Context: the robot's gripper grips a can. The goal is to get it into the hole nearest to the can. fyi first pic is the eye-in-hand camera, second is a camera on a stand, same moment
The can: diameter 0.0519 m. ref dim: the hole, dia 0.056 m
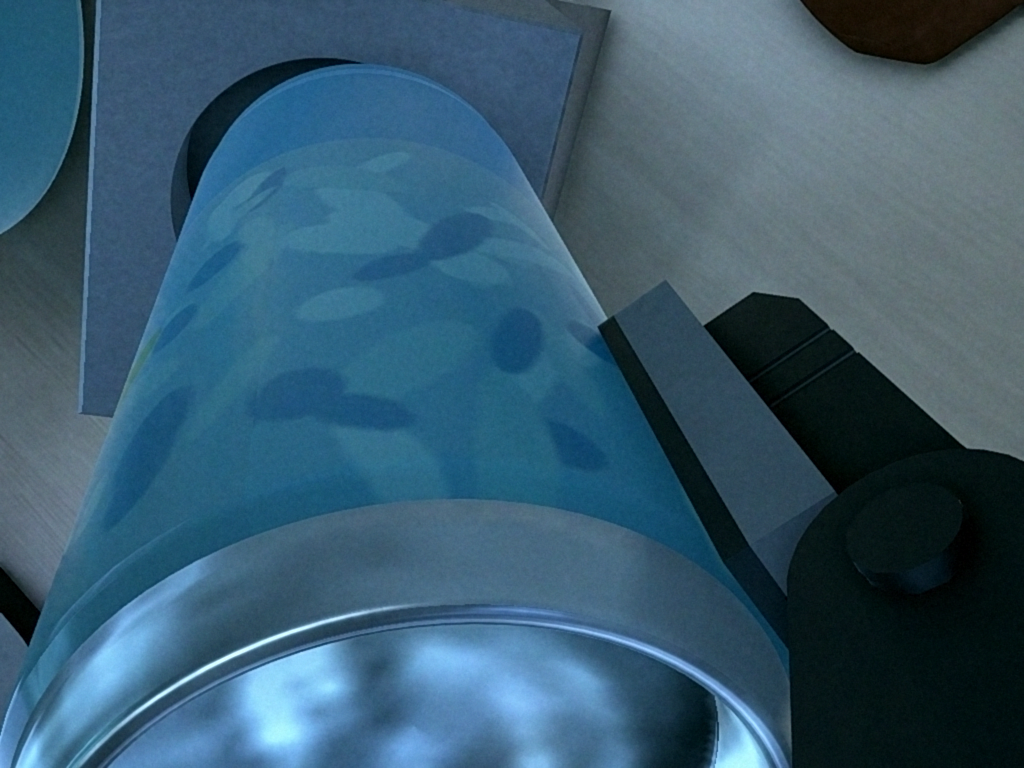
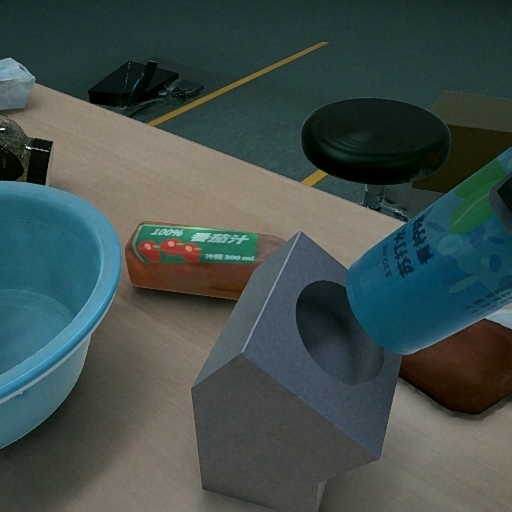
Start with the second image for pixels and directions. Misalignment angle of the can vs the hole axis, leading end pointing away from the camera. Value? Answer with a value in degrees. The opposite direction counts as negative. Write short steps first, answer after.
Leading end at (386, 304)
50 mm back along its center line: (470, 253)
If it were straight, that would be at (469, 252)
The difference has a component of 0.3 px farther from the camera
At about 1.14 px/mm, that's 0.3 / 1.14 = 0.3 mm
Its back end leans asin(0.3 / 50) = 0° that way
Answer: 0
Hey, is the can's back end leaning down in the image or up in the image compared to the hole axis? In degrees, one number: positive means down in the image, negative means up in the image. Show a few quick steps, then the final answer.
Leading end at (386, 304)
50 mm back along its center line: (470, 253)
If it were straight, that would be at (469, 252)
The difference has a component of 1.0 px down in the image
At about 2.43 px/mm, that's 1.0 / 2.43 = 0.4 mm
Its back end leans asin(0.4 / 50) = 0° that way
Answer: 0
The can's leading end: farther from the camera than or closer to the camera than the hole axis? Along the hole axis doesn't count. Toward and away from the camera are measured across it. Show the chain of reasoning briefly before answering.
The second image: leading end at (386, 304), hole at (341, 330)
The first image: leading end at (366, 226), hole at (329, 215)
Let g be the gap along the axis, d the offset away from the second image's camera, and s the offset downward in the second image
s ≈ 0.9 mm
In the second image it looks 24.7 mm out along the axis: 0.76 g + 0.65 d = 24.7
In the first image it looks 1.5 mm out along the axis: 0.32 g - 0.78 d + 0.54 s = 1.5
Solving: g = 24.9 mm, d = 8.9 mm
Answer: Farther
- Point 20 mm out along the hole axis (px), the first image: (328, 253)
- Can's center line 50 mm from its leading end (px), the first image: (380, 367)
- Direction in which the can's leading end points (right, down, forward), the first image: [-0.16, -0.47, 0.87]
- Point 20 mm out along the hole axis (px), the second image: (368, 313)
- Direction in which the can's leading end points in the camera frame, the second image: [-0.55, 0.48, 0.68]
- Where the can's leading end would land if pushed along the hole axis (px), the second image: (352, 326)
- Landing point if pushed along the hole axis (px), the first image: (362, 180)
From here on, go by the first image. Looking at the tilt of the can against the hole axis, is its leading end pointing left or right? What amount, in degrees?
Left, 1°
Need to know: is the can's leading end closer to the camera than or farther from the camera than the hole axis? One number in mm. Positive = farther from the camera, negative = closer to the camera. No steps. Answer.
-6.5
